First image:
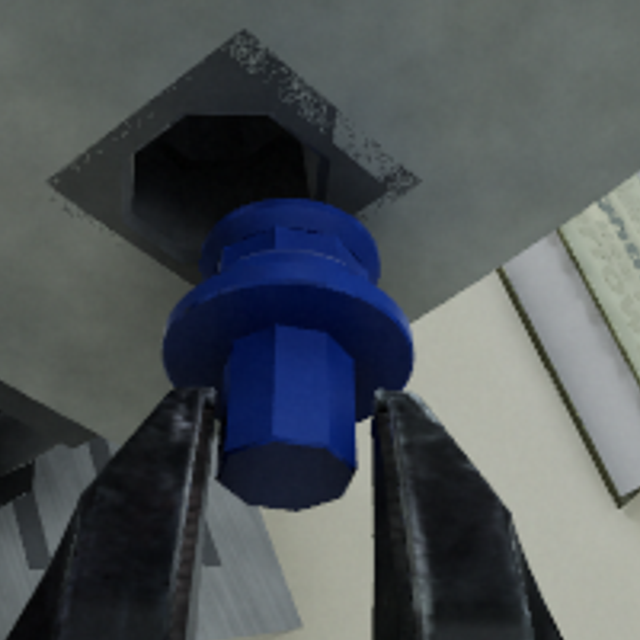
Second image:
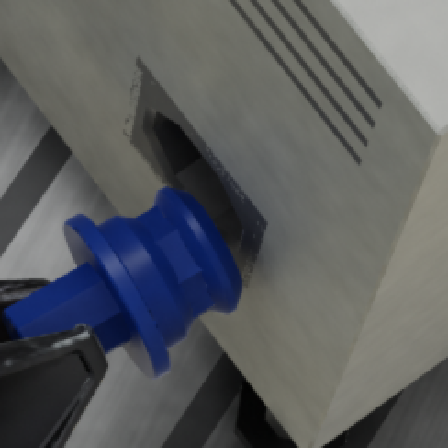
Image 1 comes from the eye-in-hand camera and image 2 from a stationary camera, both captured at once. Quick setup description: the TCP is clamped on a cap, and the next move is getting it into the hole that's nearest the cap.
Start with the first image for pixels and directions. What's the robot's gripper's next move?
Tilt the cap's tail end 6° right, pivoting on its leading end. Move the cap 6.1 mm left and 6.0 mm to the near side. Then slide it straight in.
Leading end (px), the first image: [290, 250]
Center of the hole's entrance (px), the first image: [223, 191]
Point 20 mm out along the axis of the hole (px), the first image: [235, 345]
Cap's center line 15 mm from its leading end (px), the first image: [287, 362]
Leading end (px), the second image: [213, 240]
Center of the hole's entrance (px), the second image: [193, 177]
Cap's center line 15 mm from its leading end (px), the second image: [111, 299]
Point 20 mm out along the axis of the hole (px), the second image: [67, 264]
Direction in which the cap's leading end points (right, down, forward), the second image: [0.86, -0.49, 0.17]
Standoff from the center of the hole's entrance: 3.3 mm
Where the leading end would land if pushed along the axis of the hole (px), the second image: [234, 226]
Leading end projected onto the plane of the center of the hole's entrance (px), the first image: [287, 227]

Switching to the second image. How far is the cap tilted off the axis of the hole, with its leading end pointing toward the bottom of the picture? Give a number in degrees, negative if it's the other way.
5

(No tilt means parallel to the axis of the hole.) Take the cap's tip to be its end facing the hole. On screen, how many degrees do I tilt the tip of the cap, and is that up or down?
5°, up
